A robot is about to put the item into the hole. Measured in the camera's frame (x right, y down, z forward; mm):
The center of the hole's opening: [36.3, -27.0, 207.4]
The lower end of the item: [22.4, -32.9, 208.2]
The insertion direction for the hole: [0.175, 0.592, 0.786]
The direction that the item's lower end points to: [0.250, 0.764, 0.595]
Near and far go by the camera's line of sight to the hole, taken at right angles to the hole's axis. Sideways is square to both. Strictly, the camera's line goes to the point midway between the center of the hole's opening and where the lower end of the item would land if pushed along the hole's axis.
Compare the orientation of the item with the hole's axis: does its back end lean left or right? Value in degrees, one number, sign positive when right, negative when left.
-5

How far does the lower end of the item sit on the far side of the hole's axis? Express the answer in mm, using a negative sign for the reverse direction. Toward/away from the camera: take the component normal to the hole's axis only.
5.0

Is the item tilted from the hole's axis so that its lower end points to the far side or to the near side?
near side

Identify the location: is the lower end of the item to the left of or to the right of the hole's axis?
left
